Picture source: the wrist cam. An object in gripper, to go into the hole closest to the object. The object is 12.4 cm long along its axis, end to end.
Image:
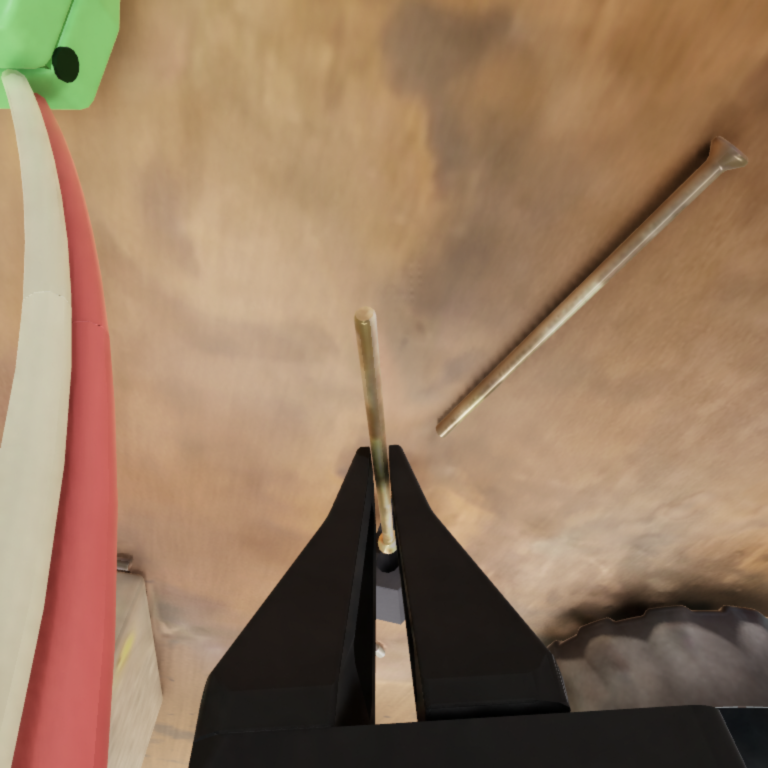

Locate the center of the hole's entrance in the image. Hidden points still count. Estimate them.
(388, 560)
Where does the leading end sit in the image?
(388, 542)
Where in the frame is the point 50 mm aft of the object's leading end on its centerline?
(383, 487)
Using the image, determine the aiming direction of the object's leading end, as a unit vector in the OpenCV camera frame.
[0.04, 0.58, 0.81]
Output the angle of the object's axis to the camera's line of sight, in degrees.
18 degrees
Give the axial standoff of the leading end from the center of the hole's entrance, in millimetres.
6.4 mm
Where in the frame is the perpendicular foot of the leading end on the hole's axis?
(387, 551)
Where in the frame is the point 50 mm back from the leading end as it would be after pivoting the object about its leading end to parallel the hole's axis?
(380, 455)
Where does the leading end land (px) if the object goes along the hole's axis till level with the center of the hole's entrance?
(389, 551)
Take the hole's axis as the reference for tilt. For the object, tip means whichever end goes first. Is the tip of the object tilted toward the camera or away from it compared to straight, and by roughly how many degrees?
Away from the camera, 13°
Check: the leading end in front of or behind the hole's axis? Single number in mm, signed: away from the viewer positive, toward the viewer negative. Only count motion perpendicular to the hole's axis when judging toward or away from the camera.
3.5
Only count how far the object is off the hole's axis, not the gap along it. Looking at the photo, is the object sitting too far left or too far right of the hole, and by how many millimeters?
Too far right, 0.9 mm
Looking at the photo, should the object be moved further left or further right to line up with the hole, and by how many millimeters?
Further left, 0.9 mm
